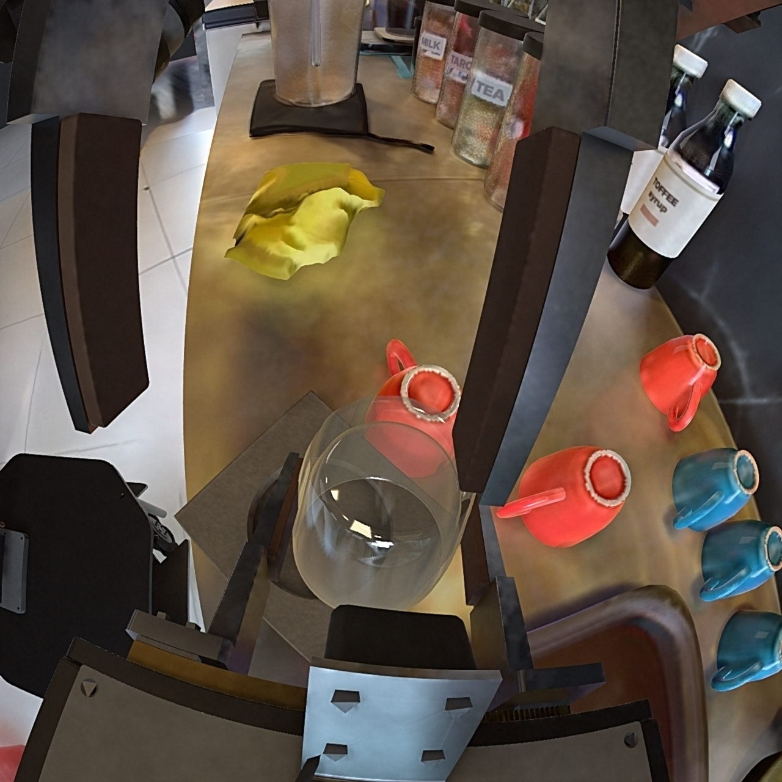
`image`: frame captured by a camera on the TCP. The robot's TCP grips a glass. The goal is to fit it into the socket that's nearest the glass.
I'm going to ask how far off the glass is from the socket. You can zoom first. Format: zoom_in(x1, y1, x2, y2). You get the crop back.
zoom_in(120, 332, 570, 782)
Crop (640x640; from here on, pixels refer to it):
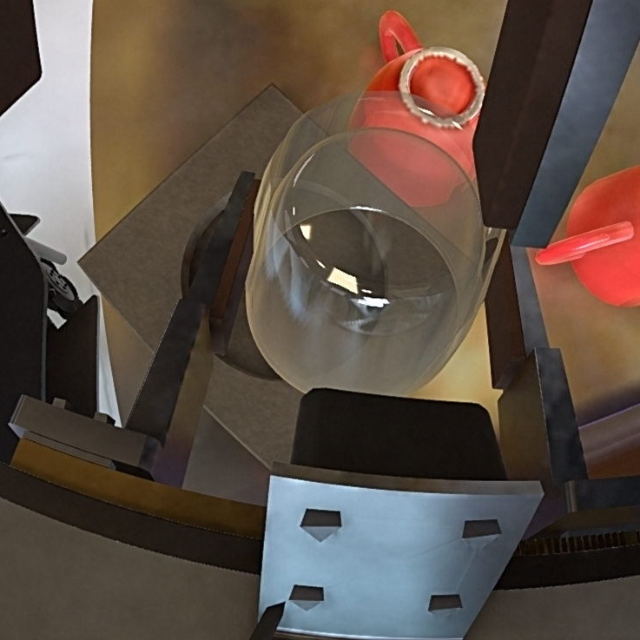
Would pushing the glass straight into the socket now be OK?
Not yet. Tilt the glass's rear end 3° left and 14° down in the image, pivoting on its bottom. Move the glass 25.8 mm left and 8.1 mm up in the image. Then push it straight in.
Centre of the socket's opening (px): (283, 277)
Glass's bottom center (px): (356, 300)
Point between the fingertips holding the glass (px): (376, 217)
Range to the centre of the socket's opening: 20.7 cm
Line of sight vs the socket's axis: 8°
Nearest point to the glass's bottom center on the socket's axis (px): (281, 274)
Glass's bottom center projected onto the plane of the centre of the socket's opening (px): (355, 302)
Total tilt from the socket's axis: 14°
